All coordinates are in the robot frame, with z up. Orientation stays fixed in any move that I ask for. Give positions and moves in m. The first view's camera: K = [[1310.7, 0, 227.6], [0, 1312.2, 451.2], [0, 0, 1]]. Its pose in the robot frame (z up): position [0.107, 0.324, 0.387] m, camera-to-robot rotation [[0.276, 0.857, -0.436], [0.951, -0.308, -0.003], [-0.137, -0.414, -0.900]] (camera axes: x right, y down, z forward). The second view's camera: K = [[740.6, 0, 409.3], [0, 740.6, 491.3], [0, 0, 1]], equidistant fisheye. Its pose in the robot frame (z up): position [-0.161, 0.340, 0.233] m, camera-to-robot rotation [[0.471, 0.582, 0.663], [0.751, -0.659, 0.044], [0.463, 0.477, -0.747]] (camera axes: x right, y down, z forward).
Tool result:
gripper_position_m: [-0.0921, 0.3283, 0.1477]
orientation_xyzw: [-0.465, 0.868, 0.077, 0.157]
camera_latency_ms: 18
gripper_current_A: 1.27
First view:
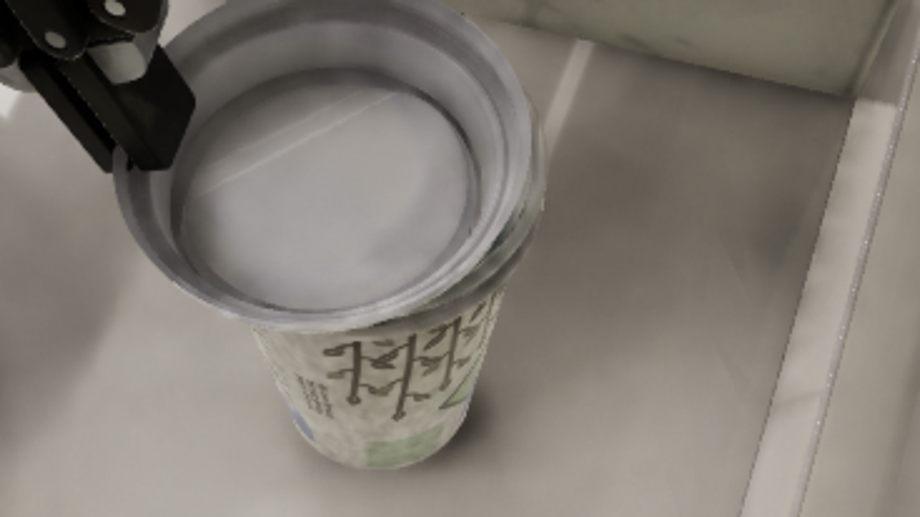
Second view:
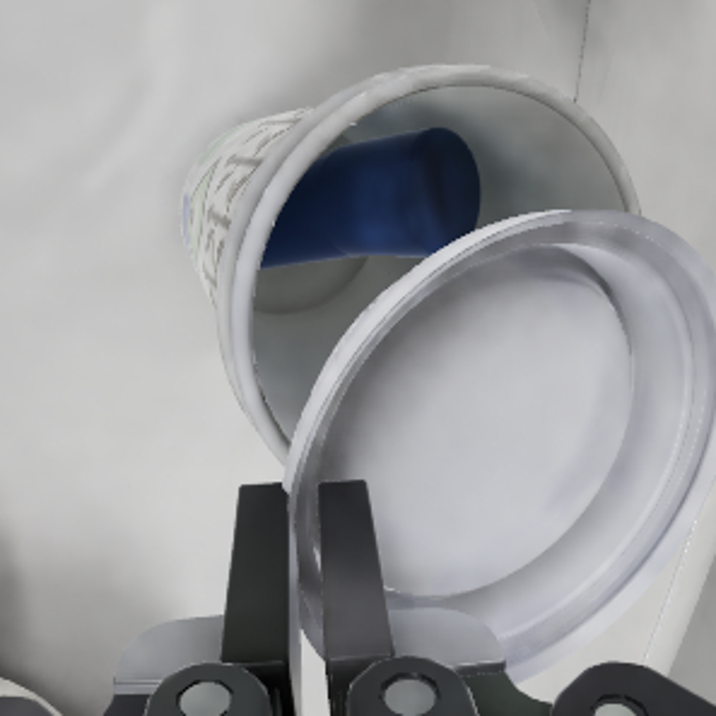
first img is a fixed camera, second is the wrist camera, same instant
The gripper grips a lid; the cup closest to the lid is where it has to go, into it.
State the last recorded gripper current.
1.27 A

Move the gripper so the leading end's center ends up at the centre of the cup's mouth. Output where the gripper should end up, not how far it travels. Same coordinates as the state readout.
[-0.1069, 0.3419, 0.1362]
